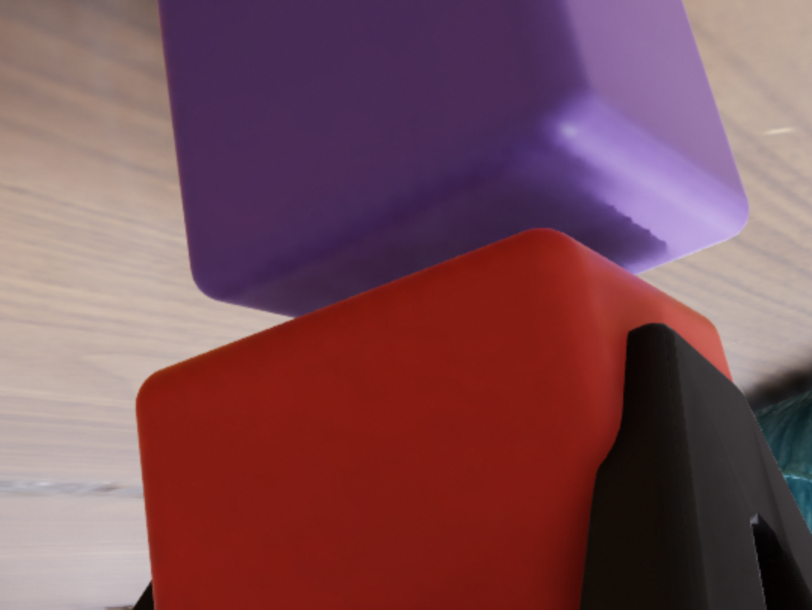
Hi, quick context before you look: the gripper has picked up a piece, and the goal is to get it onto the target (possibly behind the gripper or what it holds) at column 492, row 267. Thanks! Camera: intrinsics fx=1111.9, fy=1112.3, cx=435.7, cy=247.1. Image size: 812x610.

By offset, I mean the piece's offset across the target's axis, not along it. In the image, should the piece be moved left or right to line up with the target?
Right
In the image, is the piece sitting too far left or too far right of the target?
Left
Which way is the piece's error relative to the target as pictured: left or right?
Left
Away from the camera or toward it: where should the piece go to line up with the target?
Away from it
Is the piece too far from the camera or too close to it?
Too close to the camera, by 1.1 mm.
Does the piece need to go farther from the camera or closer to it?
Farther from the camera, by 1.1 mm.
